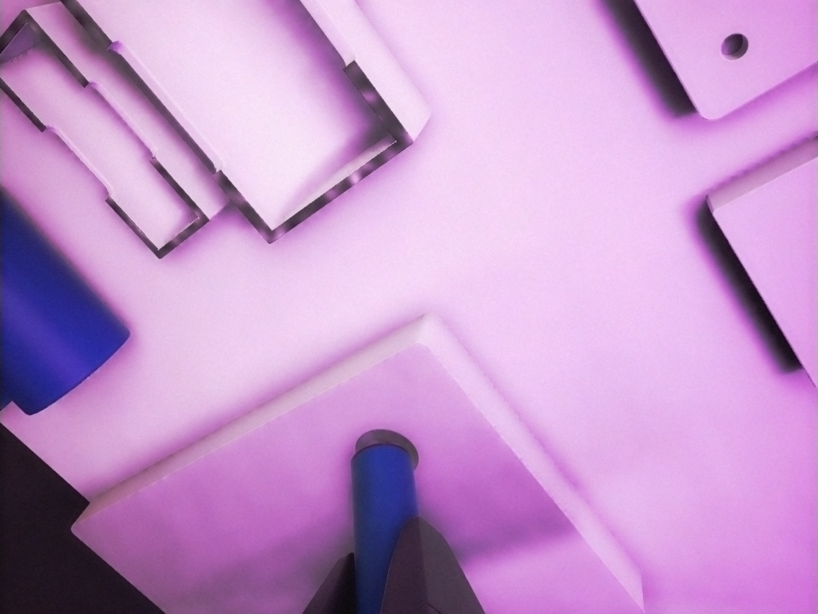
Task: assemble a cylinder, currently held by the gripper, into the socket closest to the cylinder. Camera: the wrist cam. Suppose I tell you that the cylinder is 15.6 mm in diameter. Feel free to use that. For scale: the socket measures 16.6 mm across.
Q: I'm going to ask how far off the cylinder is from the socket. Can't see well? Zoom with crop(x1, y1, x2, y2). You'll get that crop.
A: crop(240, 370, 460, 590)
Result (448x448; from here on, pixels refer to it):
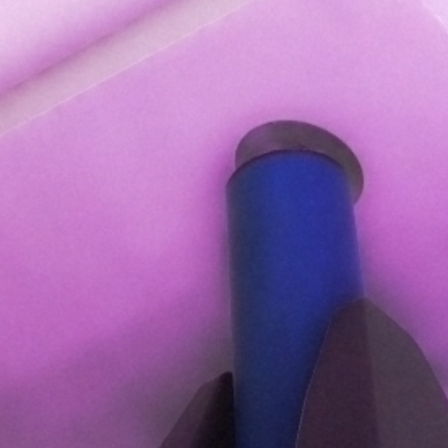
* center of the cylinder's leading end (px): (287, 187)
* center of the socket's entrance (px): (298, 172)
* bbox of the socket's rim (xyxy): [234, 121, 362, 221]
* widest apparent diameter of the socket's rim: 130 px
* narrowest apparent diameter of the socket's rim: 94 px
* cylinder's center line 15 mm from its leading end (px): (296, 290)
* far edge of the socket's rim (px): (283, 216)
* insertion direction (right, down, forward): [0.21, -0.51, 0.84]
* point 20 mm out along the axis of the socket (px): (258, 290)
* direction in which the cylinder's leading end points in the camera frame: [-0.10, -0.61, 0.79]
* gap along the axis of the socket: 6 mm
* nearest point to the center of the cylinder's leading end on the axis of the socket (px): (287, 204)
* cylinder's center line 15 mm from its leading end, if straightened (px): (256, 278)
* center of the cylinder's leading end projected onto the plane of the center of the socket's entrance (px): (298, 155)
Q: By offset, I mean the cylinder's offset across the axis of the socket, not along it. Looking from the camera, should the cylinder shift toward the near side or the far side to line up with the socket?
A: Far side
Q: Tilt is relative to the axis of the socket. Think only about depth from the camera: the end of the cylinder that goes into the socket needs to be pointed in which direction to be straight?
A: Away from the camera
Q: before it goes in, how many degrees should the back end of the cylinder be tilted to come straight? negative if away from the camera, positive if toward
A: +2°
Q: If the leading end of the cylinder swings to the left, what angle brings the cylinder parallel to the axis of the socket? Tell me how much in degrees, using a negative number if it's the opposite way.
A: -19
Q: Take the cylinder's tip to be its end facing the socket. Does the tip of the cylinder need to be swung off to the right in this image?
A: Yes.
